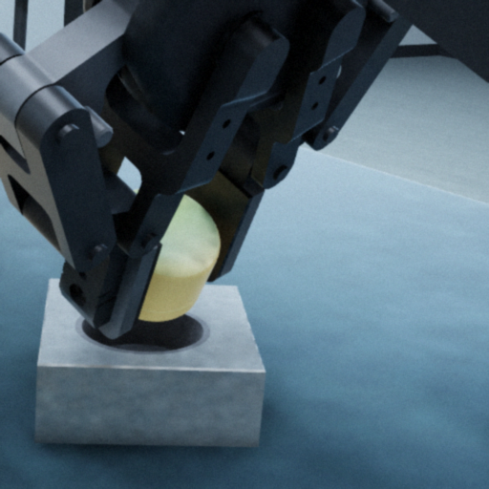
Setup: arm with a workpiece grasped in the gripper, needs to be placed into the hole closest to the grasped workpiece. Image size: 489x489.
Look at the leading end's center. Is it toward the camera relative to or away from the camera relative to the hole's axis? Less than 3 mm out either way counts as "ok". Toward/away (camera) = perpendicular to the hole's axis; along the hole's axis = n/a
ok
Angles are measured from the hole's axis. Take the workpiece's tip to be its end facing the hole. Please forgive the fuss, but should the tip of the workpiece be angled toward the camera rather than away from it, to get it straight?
Yes
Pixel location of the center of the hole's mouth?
(143, 327)
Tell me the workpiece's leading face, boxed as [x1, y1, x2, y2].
[91, 229, 200, 322]
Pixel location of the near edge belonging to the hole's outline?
(141, 351)
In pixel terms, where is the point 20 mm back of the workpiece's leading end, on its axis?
(166, 232)
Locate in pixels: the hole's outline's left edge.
(81, 324)
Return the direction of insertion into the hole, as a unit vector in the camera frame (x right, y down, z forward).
[-0.09, 0.95, 0.30]
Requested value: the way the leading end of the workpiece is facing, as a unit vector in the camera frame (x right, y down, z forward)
[-0.34, 0.59, 0.73]
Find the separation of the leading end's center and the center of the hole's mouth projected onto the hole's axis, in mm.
16.5 mm
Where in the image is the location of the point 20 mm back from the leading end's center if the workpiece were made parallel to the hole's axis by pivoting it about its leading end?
(150, 206)
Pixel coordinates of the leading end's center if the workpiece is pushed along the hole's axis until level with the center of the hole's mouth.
(143, 328)
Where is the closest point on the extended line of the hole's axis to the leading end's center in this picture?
(146, 273)
